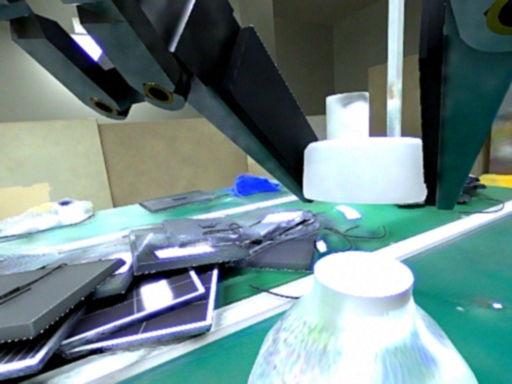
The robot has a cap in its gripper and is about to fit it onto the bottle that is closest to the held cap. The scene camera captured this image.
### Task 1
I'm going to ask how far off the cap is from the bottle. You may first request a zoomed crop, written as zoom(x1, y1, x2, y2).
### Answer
zoom(250, 90, 490, 330)
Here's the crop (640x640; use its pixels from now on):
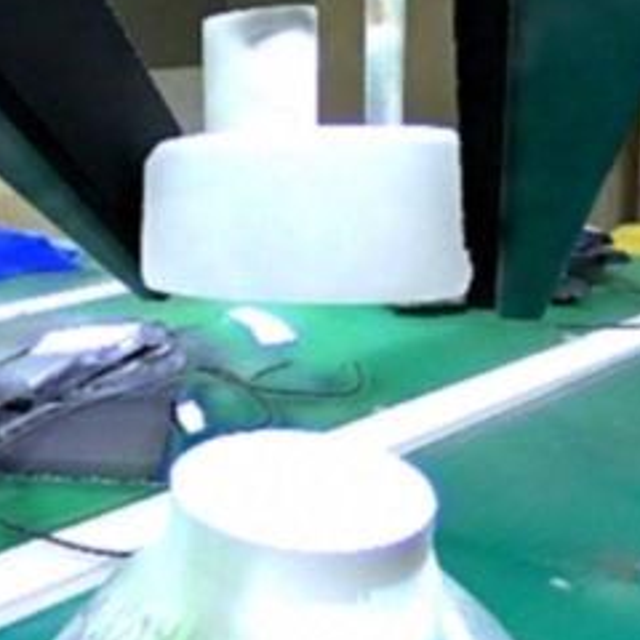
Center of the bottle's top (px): (295,481)
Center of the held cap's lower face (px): (294,285)
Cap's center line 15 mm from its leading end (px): (297,158)
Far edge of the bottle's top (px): (294,430)
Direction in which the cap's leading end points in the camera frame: [0.01, 1.00, 0.08]
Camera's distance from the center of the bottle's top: 10.2 cm
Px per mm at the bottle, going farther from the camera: 3.9
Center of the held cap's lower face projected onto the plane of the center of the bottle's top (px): (296,472)
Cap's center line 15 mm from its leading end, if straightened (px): (293,158)
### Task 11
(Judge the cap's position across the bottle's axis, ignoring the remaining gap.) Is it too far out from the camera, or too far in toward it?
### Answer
Too far out from the camera, 2 mm.
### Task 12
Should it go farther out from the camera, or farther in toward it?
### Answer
Farther in toward the camera, 2 mm.
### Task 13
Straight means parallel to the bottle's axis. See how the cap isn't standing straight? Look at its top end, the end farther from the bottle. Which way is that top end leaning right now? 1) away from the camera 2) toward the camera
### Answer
1
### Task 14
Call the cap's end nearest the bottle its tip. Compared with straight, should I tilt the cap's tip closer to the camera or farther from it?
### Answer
Farther from the camera.
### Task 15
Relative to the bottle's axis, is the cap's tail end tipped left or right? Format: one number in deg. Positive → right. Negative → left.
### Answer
1
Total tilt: 8°
